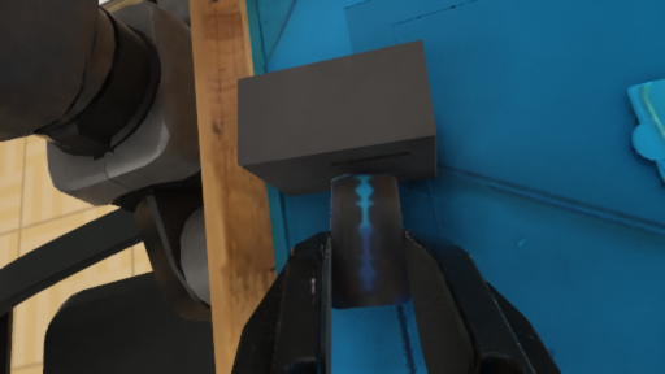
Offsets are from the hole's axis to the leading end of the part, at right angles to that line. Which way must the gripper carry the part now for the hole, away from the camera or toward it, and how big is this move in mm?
Toward the camera, 5 mm.
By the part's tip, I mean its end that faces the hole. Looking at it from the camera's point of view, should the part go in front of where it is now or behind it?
front
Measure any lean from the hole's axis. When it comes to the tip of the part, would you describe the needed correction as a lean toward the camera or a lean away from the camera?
Toward
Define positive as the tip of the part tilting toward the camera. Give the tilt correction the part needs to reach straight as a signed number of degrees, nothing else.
9
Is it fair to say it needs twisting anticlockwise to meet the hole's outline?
Yes
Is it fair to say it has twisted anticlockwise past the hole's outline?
No
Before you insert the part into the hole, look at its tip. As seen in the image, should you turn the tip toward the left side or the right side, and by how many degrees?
The left side, 3 degrees
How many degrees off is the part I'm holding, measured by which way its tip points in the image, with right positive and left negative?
3°
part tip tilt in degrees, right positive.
3
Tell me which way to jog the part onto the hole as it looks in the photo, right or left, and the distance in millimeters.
Right, 2 millimeters
